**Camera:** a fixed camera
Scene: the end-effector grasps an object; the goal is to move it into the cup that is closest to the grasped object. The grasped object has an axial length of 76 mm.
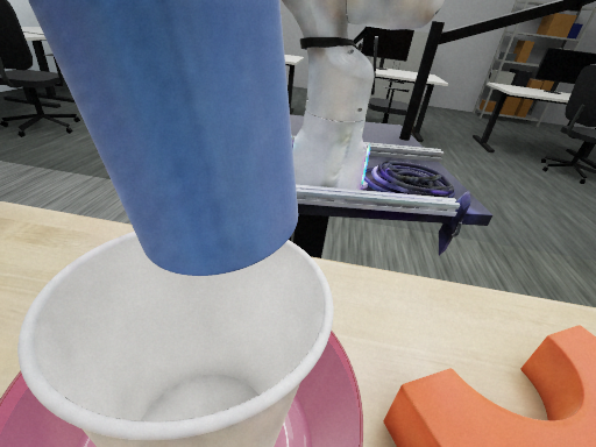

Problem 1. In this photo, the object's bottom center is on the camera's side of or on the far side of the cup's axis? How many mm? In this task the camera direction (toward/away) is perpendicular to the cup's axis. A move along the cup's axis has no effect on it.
Far side, 1.7 mm
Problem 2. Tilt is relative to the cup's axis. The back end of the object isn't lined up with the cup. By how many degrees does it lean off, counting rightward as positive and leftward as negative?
-11°
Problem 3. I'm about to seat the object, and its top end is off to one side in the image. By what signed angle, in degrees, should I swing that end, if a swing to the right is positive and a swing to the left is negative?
11°
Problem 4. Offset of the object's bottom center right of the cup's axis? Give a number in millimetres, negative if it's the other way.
7.6
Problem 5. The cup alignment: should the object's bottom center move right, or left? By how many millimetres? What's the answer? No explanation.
Left, 7.6 mm
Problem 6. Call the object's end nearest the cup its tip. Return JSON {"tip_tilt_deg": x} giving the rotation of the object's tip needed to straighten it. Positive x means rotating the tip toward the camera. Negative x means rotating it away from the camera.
{"tip_tilt_deg": 2}
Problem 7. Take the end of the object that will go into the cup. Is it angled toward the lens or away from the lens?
Away from the lens
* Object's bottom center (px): (223, 223)
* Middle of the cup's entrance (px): (196, 290)
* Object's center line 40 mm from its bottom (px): (183, 55)
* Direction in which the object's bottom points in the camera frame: [0.05, 0.80, 0.60]
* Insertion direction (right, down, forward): [-0.12, 0.84, 0.53]
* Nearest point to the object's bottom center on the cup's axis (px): (192, 227)
